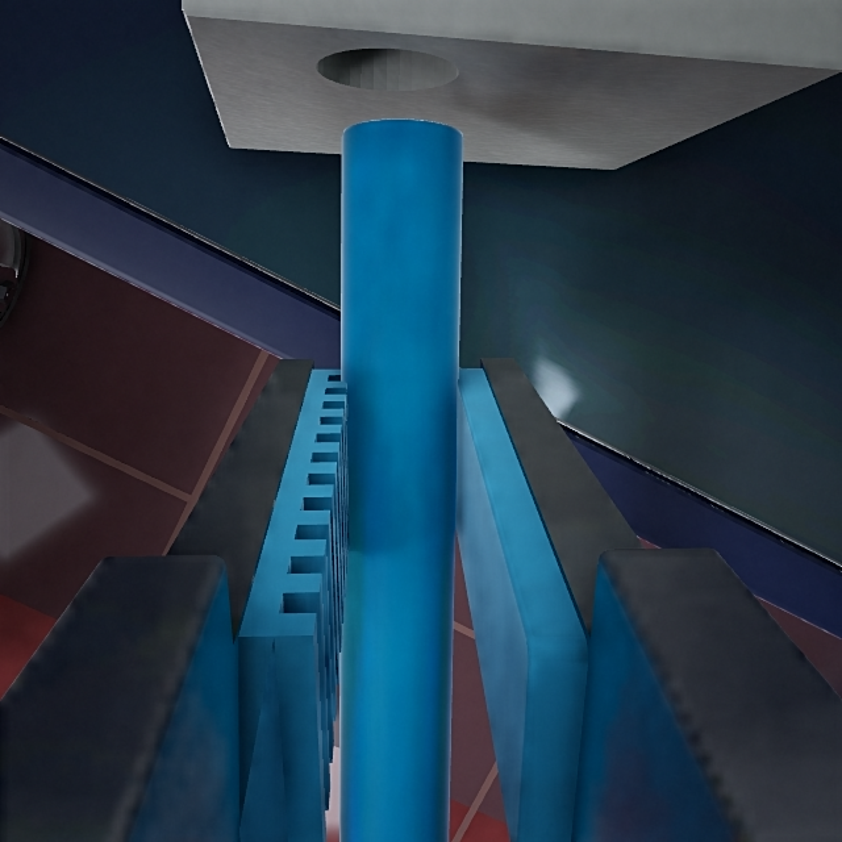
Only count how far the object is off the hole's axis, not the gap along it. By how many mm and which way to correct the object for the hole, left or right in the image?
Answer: 1.6 mm left
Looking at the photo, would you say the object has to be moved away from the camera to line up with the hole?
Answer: Yes
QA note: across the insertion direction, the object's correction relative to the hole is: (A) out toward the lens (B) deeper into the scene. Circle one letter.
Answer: B
